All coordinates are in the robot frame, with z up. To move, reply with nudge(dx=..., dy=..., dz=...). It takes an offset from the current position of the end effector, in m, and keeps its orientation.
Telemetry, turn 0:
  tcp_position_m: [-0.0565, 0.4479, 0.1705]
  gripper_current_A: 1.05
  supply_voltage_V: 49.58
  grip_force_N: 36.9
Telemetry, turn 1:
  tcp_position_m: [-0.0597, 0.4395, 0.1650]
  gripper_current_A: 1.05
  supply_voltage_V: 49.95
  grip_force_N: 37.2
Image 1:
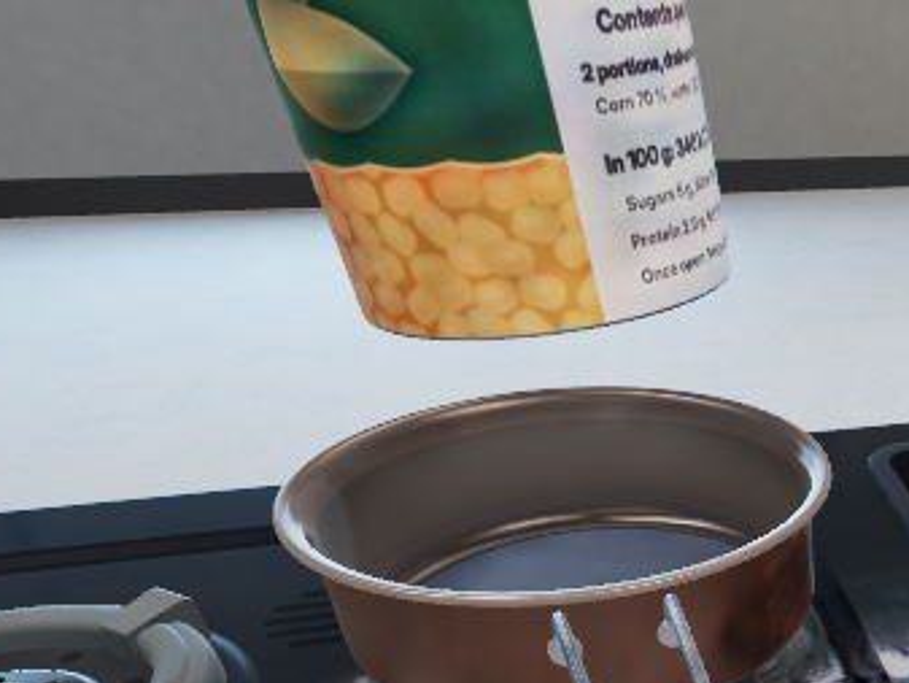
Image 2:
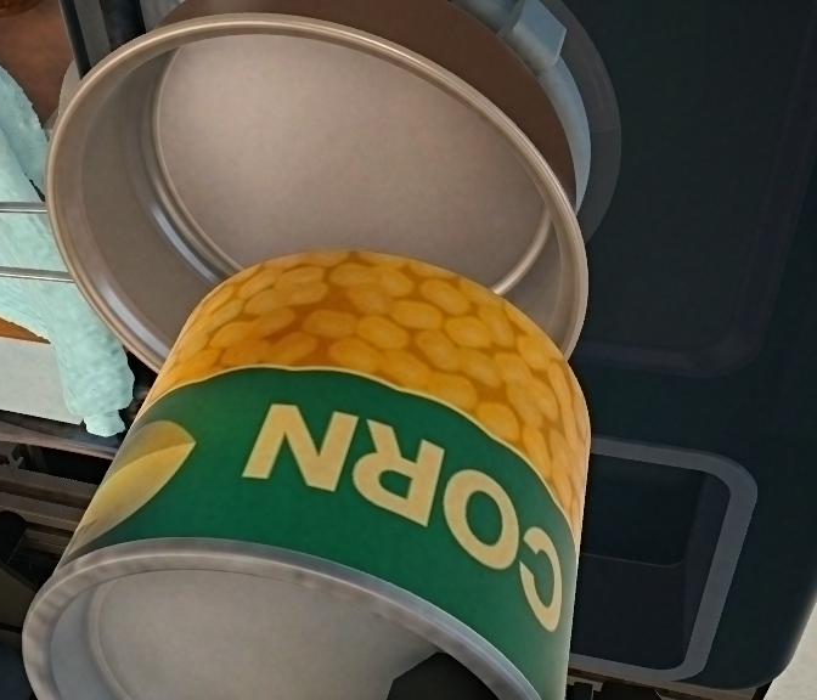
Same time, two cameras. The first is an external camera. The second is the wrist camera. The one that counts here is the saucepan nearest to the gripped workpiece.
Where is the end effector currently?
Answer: [-0.0597, 0.4395, 0.1650]

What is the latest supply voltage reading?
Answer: 49.95 V

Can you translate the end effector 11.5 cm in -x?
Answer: nudge(dx=-0.1150, dy=0.0000, dz=0.0000)

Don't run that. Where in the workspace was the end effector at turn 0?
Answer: [-0.0565, 0.4479, 0.1705]
